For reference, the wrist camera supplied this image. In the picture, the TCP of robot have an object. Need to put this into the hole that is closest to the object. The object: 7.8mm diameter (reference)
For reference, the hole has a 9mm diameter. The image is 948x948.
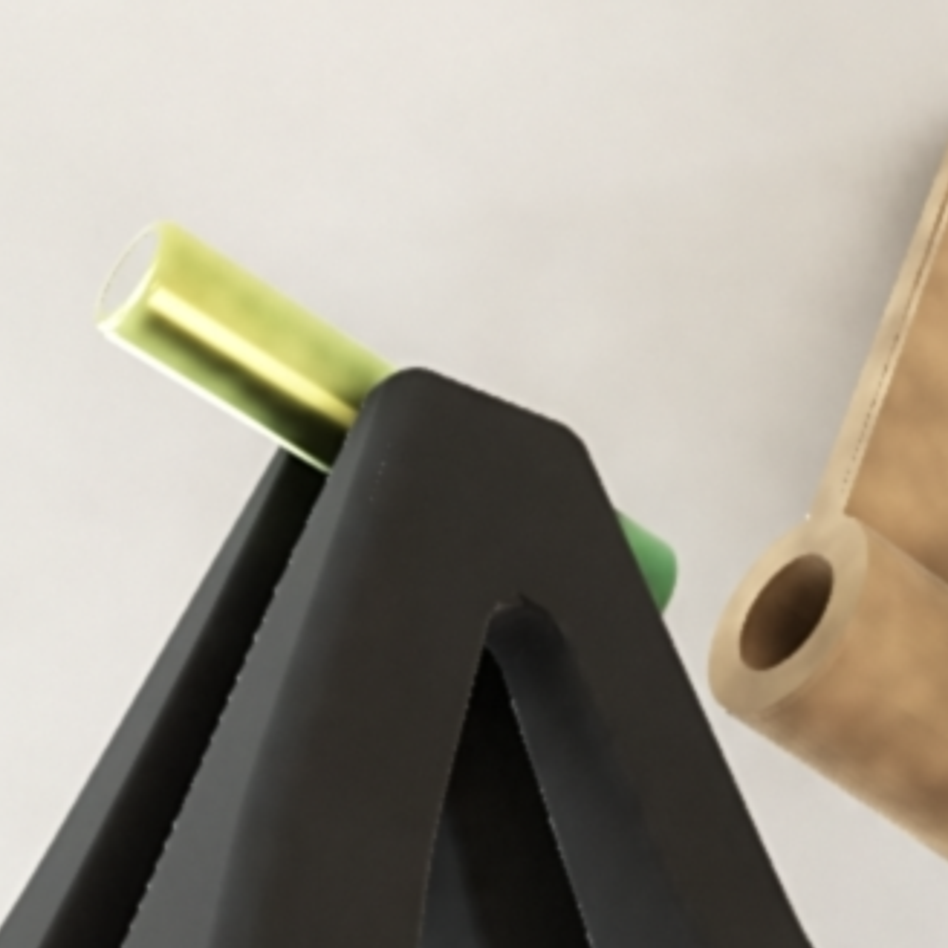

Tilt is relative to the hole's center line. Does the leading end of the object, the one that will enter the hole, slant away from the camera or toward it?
away
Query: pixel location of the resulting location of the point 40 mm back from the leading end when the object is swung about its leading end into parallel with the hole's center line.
[147, 257]
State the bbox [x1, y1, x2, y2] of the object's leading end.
[608, 548, 691, 655]
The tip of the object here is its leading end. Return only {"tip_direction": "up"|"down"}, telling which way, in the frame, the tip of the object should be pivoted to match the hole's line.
{"tip_direction": "down"}
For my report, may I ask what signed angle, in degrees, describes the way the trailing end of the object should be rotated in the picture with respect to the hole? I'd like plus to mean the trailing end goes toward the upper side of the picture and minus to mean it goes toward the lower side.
+2°
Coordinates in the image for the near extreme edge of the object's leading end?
[676, 620]
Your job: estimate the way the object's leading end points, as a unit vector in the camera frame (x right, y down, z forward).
[0.76, 0.51, 0.41]
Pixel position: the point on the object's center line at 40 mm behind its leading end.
[149, 284]
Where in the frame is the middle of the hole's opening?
[785, 611]
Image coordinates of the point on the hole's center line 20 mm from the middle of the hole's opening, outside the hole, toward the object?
[557, 451]
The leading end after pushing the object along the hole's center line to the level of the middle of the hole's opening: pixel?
[749, 669]
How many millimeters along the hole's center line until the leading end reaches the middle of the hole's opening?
8.9 mm
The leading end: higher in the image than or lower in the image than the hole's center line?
Lower
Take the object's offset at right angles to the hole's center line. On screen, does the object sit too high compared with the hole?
No
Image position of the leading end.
[649, 601]
